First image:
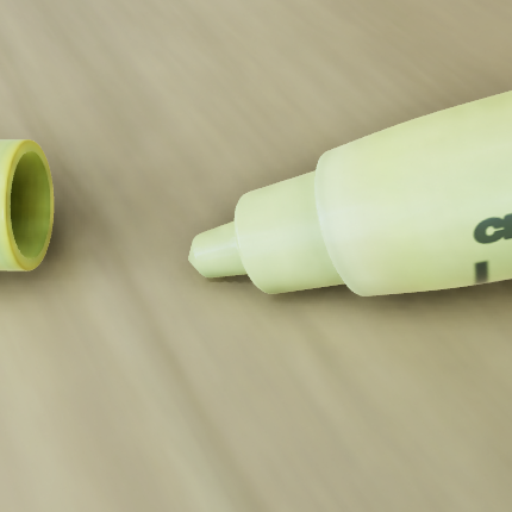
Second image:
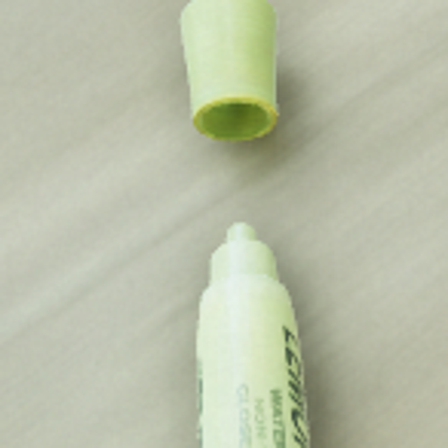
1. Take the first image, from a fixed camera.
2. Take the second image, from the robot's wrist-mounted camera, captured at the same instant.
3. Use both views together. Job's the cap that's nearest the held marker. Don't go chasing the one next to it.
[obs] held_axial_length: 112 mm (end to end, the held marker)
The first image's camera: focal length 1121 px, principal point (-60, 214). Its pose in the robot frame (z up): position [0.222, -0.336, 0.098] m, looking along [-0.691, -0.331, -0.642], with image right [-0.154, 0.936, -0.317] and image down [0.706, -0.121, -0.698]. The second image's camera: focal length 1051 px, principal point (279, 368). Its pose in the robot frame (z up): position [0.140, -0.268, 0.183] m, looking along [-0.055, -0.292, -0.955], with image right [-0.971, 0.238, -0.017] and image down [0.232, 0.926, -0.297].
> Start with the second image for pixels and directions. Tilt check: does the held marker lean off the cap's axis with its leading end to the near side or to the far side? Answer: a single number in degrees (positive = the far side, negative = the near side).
+19
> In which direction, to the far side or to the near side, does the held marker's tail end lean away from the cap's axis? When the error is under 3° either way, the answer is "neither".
Near side
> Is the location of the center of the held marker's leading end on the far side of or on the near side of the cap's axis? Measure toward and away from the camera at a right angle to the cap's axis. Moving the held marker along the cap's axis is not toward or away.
Far side
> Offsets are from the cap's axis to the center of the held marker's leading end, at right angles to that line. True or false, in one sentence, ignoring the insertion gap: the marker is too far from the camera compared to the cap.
True, it is too far from the camera.
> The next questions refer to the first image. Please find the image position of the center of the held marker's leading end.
(187, 259)
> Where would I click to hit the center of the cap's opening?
(31, 205)
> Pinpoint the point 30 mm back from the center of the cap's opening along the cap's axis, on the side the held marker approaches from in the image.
(291, 205)
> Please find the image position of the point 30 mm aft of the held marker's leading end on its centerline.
(452, 198)
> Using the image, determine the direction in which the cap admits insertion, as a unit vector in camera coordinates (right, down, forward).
[-0.90, 0.00, 0.45]
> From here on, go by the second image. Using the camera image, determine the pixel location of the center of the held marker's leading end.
(240, 225)
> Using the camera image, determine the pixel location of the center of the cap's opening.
(235, 120)
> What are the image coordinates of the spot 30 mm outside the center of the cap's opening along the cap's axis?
(244, 268)
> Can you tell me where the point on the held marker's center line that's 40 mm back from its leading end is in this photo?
(251, 397)
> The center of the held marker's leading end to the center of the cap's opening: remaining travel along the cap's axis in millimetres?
17.4 mm
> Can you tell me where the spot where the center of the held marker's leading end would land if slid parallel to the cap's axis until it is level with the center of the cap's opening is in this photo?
(235, 144)
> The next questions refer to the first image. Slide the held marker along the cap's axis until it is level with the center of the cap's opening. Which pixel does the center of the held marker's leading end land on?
(48, 256)
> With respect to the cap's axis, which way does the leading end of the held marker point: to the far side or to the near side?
Far side
